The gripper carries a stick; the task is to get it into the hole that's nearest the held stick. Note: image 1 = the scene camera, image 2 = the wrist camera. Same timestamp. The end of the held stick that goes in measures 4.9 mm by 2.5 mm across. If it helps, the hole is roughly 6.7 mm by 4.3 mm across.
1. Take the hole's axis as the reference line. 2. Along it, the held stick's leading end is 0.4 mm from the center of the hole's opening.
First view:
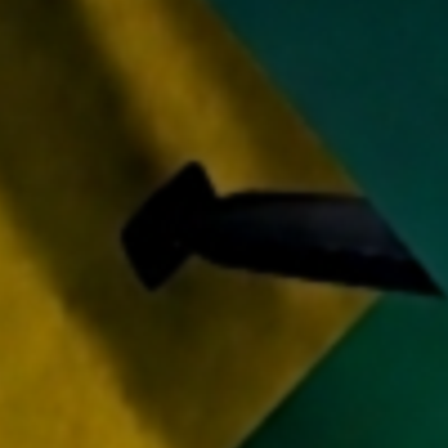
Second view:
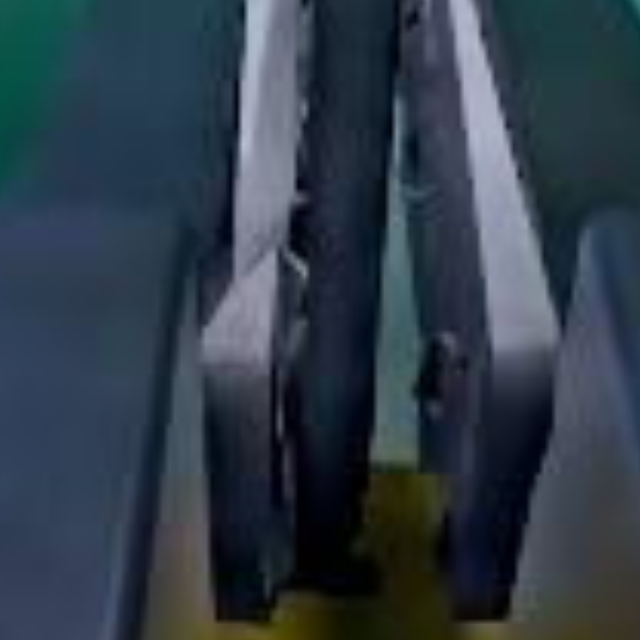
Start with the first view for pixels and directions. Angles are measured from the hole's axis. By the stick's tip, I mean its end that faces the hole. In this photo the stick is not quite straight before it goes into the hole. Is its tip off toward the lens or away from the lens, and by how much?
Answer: Toward the lens, 5°
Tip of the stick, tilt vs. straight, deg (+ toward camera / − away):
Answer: 5°
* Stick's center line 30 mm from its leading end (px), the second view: (344,131)
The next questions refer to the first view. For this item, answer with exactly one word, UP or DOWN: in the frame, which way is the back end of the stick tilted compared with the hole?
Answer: UP
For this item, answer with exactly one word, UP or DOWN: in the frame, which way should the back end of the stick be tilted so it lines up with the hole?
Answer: DOWN
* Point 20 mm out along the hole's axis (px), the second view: (366,307)
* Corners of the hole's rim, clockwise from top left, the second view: (271,547), (377,556), (379,598), (269,589)
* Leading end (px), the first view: (177,223)
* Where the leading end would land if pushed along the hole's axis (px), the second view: (324,574)
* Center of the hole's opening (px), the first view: (173,224)
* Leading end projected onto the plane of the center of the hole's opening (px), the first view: (172,222)
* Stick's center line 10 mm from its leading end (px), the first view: (326,241)
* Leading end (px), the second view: (325,569)
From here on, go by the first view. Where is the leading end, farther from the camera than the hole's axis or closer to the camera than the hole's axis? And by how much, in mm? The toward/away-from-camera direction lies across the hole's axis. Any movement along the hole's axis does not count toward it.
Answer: Closer, 0.1 mm
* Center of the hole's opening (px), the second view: (324,572)
